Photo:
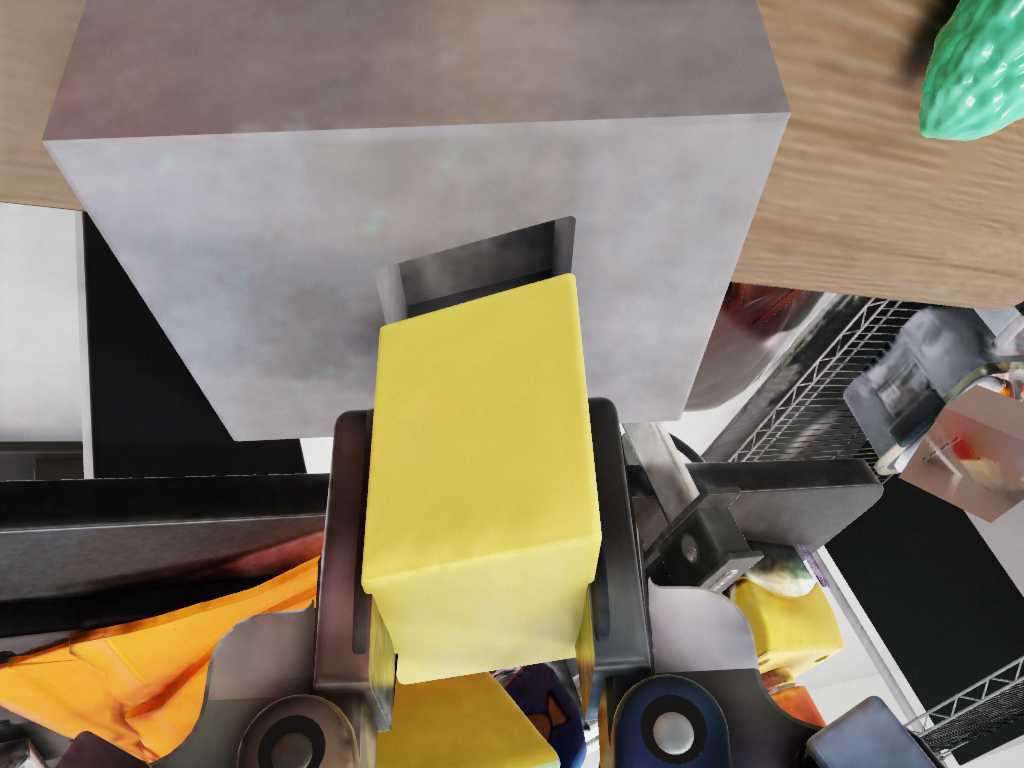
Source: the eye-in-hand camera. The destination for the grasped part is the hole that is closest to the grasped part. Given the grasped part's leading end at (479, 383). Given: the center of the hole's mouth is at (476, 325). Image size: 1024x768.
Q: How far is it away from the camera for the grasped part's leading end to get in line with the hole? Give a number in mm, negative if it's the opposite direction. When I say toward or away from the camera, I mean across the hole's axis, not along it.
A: 0
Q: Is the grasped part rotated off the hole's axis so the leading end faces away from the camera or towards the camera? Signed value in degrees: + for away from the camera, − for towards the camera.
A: 5
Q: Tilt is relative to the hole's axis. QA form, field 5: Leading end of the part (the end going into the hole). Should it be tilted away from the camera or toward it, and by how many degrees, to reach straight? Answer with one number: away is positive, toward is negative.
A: -5°
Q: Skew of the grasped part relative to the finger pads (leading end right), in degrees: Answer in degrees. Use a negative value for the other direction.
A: 0
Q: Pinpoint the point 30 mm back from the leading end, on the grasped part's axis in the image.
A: (485, 567)
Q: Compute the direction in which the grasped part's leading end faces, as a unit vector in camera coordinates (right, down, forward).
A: [-0.05, -0.81, 0.58]
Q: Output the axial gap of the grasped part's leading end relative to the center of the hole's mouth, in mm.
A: 10 mm
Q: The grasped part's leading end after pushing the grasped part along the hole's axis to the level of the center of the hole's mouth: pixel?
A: (477, 326)
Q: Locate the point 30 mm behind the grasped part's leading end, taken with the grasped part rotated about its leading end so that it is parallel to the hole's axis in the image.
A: (486, 574)
